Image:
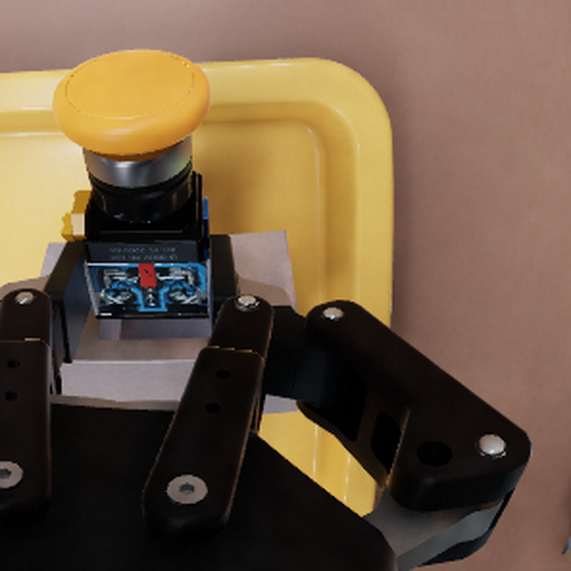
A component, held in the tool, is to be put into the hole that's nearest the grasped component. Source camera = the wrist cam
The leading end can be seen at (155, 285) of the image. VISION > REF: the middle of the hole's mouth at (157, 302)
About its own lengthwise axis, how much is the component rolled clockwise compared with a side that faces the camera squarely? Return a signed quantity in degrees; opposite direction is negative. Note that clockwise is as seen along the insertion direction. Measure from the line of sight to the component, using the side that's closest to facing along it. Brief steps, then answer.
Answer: Across its leading end, its midline runs from (101, 285) to (211, 283)
Square to the camera, that would run from (100, 291) to (210, 277)
So it's rolled about 9° clockwise
Final answer: 9
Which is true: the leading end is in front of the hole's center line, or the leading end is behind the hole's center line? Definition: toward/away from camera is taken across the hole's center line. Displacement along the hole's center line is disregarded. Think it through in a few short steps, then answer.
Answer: Leading end at (155, 285), hole at (157, 302)
Gap along the axis ≈ 15.8 mm
Pushed straight in, it lands at (162, 312)
Its miss has a component of 10.2 px toward the viewer
Scale that way ≈ 2.27 px/mm
Offset = 10.2 / 2.27 = 4.5 mm
Final answer: In front
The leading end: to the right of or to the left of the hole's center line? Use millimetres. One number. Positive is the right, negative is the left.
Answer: 1.0
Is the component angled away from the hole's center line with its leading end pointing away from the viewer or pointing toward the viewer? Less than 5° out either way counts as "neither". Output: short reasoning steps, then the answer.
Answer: If it were straight, the component would be seen about 38° from end-on
It's seen about 39° from end-on
Its tail end leans 39 - 38 = 1° away from the viewer, so its leading end points toward the viewer
Final answer: neither
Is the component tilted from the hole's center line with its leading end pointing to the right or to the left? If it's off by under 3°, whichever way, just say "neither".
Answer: Left
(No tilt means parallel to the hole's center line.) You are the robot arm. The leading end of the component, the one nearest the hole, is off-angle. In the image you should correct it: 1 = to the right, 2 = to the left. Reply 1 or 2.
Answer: 1
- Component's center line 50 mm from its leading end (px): (140, 168)
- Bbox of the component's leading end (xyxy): [96, 252, 212, 319]
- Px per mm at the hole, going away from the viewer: 2.2
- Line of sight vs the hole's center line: 37°
